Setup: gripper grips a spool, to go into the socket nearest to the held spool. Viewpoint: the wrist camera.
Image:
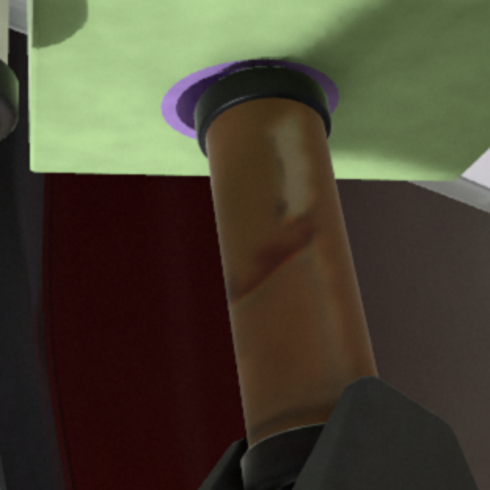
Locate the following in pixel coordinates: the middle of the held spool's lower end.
(261, 109)
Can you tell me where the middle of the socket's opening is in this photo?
(250, 106)
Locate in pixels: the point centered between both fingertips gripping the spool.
(339, 432)
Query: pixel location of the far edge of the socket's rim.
(253, 138)
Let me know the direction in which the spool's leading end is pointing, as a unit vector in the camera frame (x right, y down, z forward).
[-0.12, -0.88, 0.46]
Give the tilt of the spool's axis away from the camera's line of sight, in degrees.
51 deg
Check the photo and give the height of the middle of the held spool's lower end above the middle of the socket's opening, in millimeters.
2.9 mm
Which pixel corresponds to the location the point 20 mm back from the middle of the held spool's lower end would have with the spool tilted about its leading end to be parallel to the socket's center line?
(273, 246)
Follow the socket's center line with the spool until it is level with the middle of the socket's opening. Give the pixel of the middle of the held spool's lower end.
(259, 90)
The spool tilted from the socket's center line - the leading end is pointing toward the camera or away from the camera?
Away
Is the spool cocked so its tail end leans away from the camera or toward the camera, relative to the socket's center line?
Toward
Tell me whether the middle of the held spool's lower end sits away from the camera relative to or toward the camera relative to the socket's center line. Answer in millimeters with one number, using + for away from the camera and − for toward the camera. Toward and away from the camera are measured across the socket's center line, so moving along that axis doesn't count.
-4.3
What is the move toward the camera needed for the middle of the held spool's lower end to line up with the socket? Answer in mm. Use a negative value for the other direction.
-4.3
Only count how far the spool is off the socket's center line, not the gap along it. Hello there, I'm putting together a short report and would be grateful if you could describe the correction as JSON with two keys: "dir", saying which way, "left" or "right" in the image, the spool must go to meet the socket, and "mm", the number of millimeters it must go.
{"dir": "left", "mm": 1.4}
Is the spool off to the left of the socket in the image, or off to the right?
It's off to the right.
